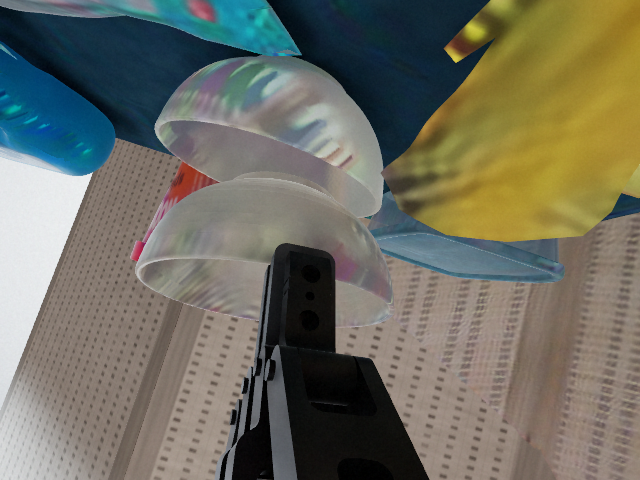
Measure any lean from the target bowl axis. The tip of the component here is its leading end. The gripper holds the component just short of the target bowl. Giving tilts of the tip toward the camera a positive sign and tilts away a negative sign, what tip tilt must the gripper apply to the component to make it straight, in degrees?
+15°
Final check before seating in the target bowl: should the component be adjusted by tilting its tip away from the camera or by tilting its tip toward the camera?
It should be adjusted by tilting its tip 15° toward the camera.
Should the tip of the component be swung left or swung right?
It should be swung right.
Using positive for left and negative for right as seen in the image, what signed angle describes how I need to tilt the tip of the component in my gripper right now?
-5°
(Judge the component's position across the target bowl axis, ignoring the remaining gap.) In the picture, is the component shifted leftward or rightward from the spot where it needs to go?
It's shifted rightward.
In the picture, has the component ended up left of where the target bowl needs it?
No
